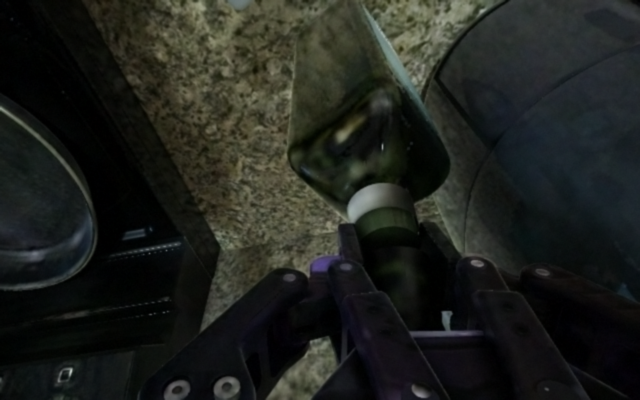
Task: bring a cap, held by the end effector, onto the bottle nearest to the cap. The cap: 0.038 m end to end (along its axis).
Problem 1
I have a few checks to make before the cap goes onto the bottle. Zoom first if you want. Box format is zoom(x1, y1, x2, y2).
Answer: zoom(300, 210, 450, 360)
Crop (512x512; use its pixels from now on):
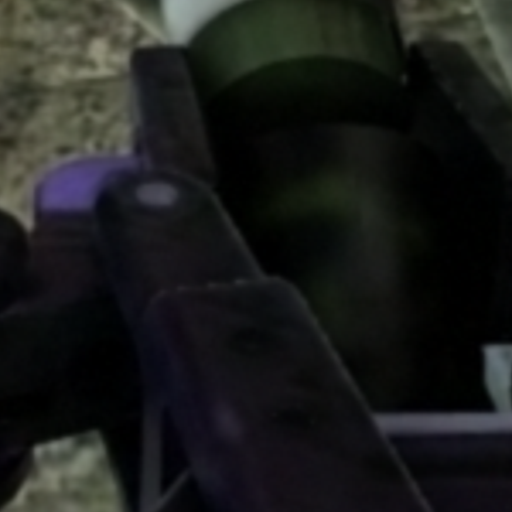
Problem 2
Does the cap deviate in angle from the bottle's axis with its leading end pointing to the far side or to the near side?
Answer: near side
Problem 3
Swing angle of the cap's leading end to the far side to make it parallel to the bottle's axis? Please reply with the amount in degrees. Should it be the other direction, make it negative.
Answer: +12.2
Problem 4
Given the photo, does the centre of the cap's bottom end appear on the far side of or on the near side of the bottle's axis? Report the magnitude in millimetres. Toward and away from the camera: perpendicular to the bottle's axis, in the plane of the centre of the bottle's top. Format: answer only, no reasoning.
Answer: 0 mm
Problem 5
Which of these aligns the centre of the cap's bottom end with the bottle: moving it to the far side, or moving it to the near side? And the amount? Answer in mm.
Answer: 0 mm
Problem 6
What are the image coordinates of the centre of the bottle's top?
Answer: (303, 134)
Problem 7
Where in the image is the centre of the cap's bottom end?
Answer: (313, 189)
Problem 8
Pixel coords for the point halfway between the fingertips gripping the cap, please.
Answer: (292, 106)
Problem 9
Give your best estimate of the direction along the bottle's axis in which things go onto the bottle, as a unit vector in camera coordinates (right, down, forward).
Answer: [-0.02, -0.64, 0.77]
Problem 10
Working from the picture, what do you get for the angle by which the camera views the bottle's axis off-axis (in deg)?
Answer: 48.1
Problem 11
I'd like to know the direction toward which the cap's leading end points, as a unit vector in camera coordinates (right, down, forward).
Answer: [-0.02, -0.79, 0.61]
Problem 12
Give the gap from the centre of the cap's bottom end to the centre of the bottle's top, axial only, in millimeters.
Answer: 9
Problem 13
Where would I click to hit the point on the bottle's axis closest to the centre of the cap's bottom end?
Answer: (315, 190)
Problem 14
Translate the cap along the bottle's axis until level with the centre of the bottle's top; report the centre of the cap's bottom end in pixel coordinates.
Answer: (301, 133)
